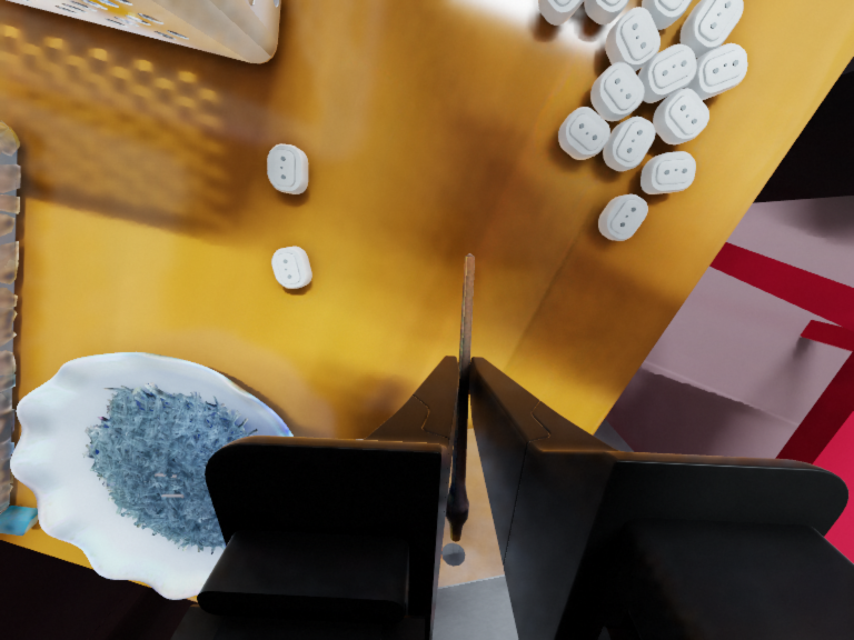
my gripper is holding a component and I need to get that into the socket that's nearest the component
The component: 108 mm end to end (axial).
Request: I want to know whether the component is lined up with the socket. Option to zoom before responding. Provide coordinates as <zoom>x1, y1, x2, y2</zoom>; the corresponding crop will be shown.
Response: <zoom>340, 460, 510, 630</zoom>
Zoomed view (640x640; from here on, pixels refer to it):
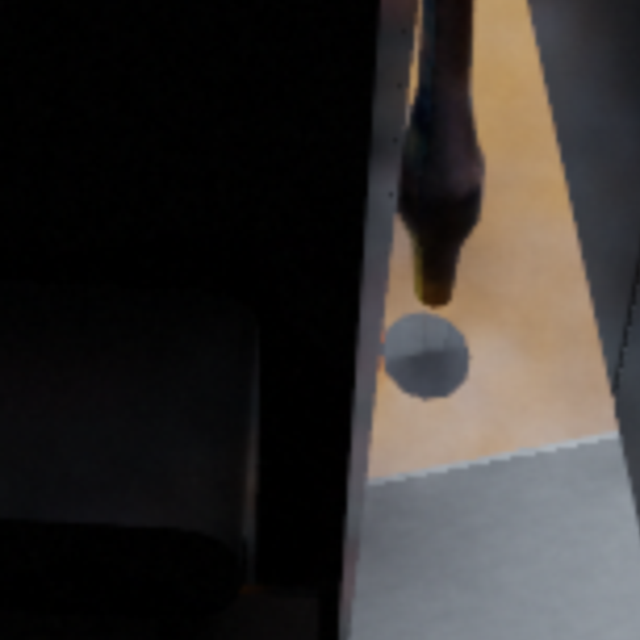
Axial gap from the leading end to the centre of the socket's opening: 12 mm
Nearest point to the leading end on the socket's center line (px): (431, 271)
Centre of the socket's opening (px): (425, 354)
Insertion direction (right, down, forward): [-0.03, 0.96, 0.28]
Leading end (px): (433, 291)
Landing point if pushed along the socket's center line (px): (427, 375)
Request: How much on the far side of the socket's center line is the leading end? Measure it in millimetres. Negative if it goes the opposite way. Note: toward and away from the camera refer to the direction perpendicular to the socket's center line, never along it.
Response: -2
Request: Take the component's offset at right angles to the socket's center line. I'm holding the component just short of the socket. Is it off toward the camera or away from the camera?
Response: It's off toward the camera.
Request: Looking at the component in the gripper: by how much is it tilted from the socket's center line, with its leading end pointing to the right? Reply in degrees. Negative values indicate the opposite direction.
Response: 1
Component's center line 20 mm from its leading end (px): (442, 122)
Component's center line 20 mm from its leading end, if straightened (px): (445, 134)
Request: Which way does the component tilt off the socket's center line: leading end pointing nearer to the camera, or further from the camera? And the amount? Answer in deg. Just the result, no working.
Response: 4 deg nearer
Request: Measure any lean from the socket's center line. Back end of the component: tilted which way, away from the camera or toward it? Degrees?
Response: Away from the camera, 4°
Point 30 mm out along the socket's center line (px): (442, 128)
